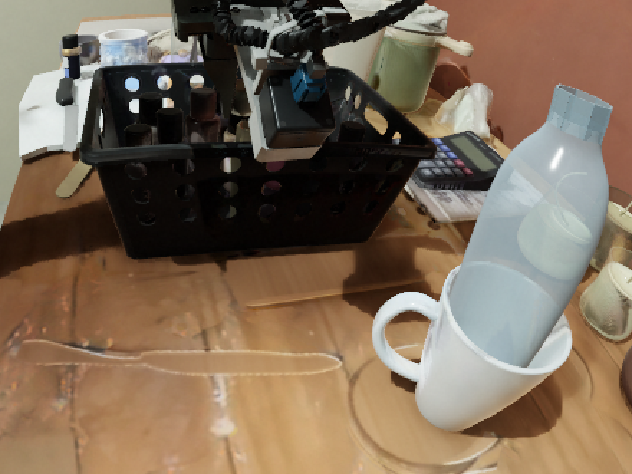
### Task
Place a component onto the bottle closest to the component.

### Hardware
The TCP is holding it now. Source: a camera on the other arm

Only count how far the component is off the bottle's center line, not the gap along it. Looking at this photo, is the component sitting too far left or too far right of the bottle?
It's sitting too far left.
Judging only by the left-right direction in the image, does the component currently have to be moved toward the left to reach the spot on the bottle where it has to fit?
No
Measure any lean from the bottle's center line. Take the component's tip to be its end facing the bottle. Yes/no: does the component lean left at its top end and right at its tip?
yes
